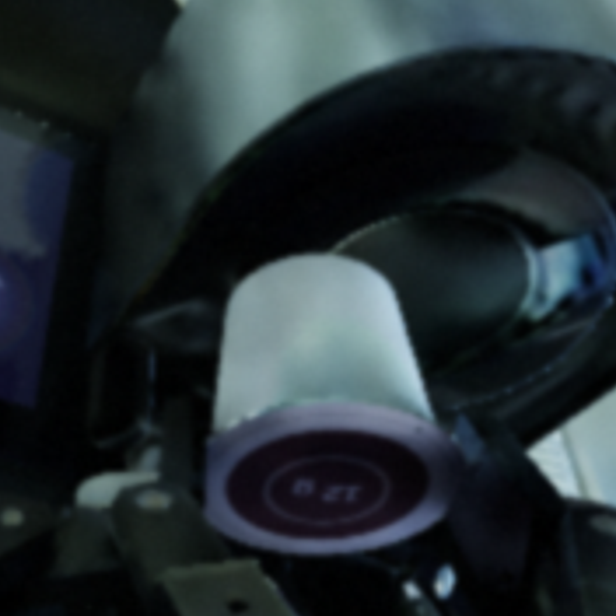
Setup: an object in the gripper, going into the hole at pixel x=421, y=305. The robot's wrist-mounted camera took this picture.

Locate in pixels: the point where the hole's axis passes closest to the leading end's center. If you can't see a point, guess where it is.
(425,319)

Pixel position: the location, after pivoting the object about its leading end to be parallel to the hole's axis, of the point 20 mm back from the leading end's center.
(318,385)

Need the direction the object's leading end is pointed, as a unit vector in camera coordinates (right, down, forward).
[0.02, -0.72, 0.69]

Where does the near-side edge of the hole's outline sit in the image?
(411,214)

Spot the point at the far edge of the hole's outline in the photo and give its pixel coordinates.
(430,379)

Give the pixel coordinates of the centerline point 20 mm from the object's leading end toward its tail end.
(317,385)

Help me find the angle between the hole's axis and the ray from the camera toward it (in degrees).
48

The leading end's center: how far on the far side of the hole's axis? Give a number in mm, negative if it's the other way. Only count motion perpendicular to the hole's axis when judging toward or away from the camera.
-8

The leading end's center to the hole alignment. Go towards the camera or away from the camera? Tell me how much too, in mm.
8 mm away

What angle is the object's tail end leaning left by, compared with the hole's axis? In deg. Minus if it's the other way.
+1

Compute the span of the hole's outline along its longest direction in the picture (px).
251

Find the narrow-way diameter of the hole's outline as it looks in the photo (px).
164

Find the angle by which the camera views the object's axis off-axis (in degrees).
47

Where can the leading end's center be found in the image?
(310,313)

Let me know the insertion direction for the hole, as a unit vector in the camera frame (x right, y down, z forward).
[0.00, -0.73, 0.69]

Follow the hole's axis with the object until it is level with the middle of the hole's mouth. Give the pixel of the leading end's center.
(308,299)

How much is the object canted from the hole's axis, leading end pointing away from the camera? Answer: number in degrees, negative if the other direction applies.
+1

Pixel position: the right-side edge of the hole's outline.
(549,282)

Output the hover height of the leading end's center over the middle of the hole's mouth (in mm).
4

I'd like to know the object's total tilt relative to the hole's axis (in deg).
1
